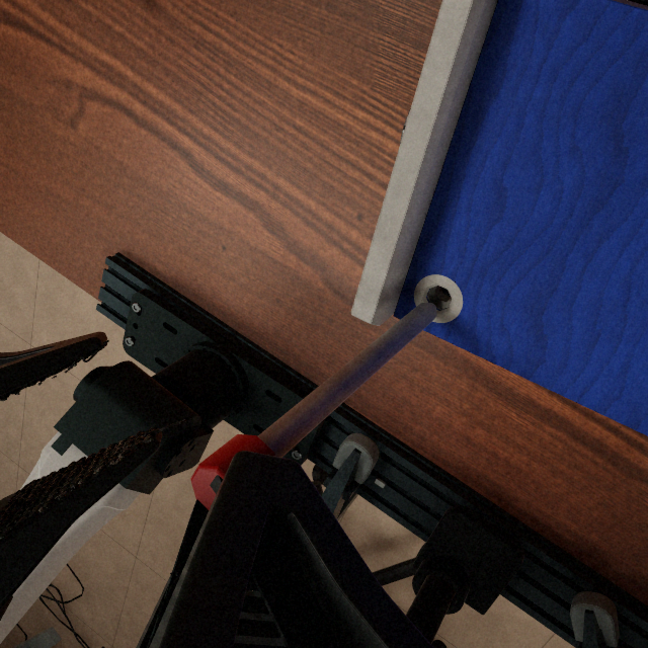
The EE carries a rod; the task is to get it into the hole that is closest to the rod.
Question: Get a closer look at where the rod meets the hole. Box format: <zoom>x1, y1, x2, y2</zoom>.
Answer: <zoom>370, 250, 480, 360</zoom>
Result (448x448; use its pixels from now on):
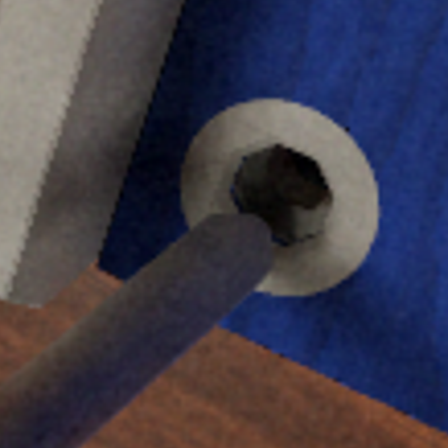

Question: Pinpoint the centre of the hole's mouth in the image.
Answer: (277, 198)

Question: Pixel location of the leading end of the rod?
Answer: (254, 233)

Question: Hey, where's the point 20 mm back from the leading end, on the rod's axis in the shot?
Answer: (162, 312)

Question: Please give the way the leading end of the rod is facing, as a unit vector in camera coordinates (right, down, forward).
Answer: [0.50, -0.34, 0.80]

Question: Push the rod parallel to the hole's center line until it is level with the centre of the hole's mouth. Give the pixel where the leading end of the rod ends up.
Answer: (265, 222)

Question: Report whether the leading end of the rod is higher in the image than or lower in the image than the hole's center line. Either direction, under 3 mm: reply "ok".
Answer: ok

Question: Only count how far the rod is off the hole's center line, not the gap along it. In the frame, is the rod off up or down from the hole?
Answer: down

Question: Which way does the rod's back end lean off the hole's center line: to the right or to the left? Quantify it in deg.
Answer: 2° left
